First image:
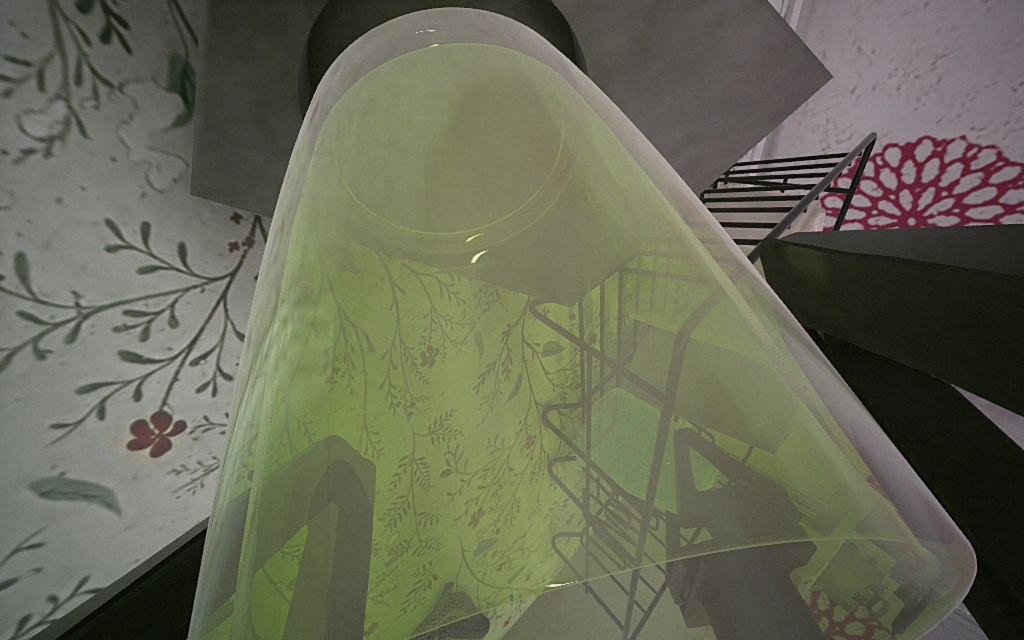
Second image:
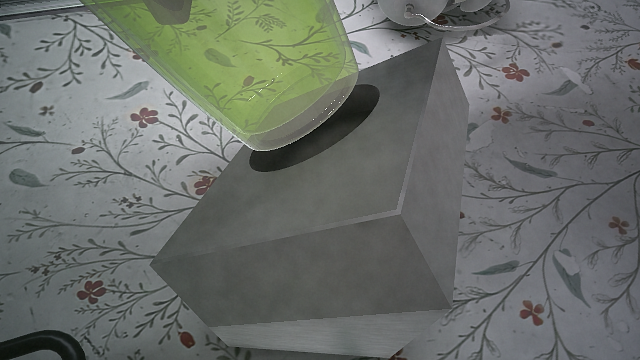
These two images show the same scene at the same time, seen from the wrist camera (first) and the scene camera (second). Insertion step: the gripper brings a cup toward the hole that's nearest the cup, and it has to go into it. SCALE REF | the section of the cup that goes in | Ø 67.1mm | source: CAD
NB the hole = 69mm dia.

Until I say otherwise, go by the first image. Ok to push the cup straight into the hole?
No. Swing the cup's rear end 6 degrees left and 5 degrees to the near side, pivoting on its leading end. Then push it straight in.
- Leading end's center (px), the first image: (454, 154)
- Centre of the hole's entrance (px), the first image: (452, 130)
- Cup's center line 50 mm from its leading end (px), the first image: (501, 343)
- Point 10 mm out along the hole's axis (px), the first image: (455, 154)
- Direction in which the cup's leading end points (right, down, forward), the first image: [-0.23, -0.85, 0.46]
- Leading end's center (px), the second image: (301, 105)
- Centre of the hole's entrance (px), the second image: (312, 125)
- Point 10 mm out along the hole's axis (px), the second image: (301, 107)
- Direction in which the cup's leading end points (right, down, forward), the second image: [0.54, 0.67, 0.51]
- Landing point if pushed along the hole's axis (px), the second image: (313, 124)
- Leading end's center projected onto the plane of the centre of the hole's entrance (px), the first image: (451, 128)
